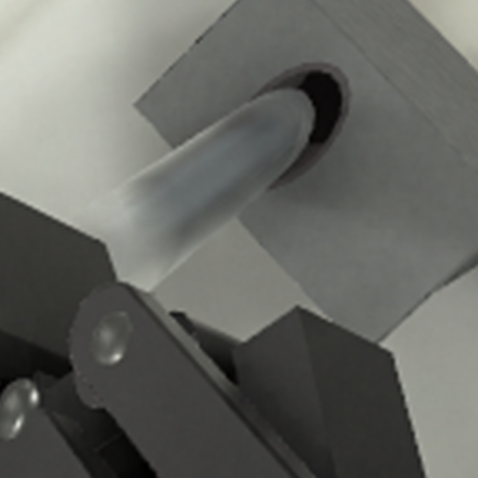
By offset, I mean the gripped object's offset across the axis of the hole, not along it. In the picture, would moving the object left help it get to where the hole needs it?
No
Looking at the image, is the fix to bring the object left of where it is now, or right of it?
The fix is to bring it right.
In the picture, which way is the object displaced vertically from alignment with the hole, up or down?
Down
